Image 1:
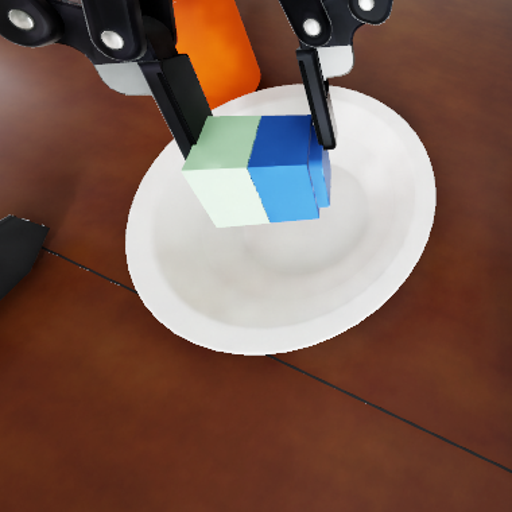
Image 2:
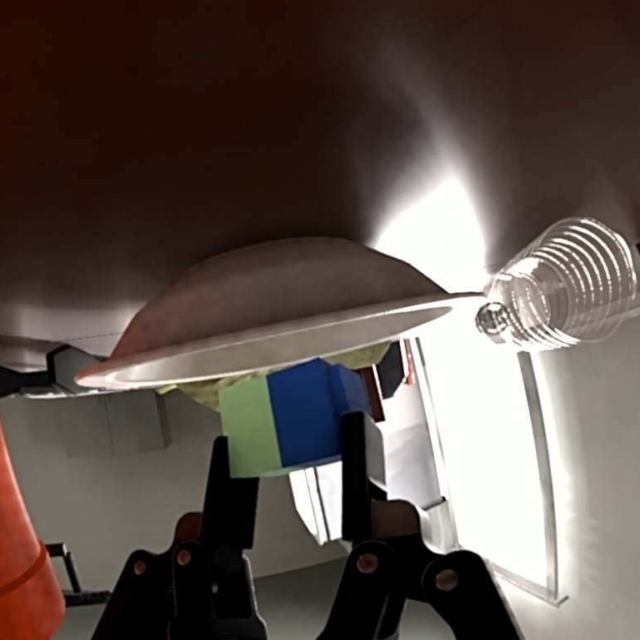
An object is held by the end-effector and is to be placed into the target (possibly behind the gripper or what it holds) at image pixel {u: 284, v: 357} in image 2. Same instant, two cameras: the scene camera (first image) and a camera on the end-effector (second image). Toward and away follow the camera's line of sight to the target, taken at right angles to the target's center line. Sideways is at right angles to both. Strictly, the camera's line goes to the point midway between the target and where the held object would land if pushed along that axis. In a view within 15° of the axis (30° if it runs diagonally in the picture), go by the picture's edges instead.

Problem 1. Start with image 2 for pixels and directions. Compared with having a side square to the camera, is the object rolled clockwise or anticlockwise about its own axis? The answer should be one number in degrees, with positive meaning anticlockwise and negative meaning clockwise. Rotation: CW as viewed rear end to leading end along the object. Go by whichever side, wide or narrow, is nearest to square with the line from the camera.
24
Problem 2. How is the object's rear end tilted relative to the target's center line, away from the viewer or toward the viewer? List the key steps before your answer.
If it were straight, the object would be seen about 90° from end-on
It's seen about 74° from end-on
Its rear end leans 90 - 74 = 16° toward the viewer, so its leading end points away from the viewer
Final answer: toward
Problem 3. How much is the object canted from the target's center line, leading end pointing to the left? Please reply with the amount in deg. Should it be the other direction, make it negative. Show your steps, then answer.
Leading end at (286, 383)
30 mm back along its center line: (302, 464)
If it were straight, that would be at (303, 462)
The difference has a component of 0.9 px to the left
At about 2.89 px/mm, that's 0.9 / 2.89 = 0.3 mm
Its rear end leans asin(0.3 / 30) = 1° that way, so its leading end points to the right
Final answer: -1
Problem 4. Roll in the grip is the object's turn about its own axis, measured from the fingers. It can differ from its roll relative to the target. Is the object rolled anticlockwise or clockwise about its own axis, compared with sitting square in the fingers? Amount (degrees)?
clockwise, 2 deg
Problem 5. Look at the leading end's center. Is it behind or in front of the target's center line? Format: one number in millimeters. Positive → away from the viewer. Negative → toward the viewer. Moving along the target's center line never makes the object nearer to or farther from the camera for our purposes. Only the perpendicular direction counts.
7.0
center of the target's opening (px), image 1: (290, 191)
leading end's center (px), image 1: (274, 195)
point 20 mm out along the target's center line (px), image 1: (274, 170)
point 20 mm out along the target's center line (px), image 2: (296, 413)
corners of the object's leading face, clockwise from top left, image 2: (217, 389), (319, 356), (349, 374), (262, 402)
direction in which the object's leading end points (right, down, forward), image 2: [-0.16, -0.81, 0.57]
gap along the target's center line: 8.9 mm
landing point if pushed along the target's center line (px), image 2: (281, 359)
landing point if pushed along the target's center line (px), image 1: (282, 203)
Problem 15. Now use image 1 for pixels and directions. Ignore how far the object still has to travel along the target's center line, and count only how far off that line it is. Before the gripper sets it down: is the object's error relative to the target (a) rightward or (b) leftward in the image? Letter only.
b
